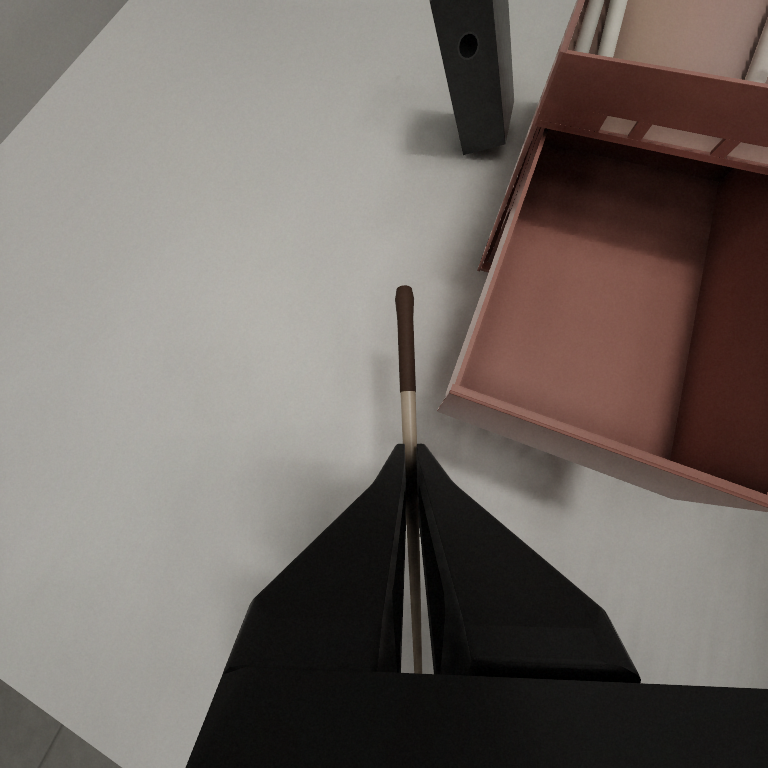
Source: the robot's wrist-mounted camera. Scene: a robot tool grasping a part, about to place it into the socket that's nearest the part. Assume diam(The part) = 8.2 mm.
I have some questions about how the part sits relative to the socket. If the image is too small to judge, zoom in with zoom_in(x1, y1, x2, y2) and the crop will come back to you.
zoom_in(200, 0, 650, 450)
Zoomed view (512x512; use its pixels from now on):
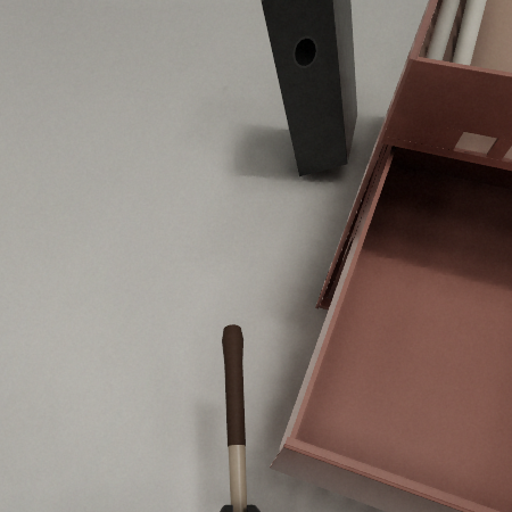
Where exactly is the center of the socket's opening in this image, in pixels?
(305, 52)
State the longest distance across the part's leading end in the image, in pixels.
19 px
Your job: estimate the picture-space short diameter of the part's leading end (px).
10 px
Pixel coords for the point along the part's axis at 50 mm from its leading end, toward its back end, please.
(237, 458)
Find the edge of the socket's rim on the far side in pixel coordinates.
(301, 65)
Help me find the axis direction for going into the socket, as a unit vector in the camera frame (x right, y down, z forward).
[0.24, -0.94, 0.23]
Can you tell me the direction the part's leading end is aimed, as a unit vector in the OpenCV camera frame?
[-0.02, -0.98, 0.21]
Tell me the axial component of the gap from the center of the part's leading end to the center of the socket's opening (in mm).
157.4 mm
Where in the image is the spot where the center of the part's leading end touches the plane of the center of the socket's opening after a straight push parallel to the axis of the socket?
(306, 48)
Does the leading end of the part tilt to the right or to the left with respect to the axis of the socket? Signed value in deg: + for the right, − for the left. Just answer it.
-15
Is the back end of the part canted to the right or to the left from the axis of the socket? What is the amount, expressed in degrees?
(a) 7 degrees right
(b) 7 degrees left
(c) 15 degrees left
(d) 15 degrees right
d
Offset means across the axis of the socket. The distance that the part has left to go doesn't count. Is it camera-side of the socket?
Yes.
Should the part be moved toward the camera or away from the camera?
away from the camera
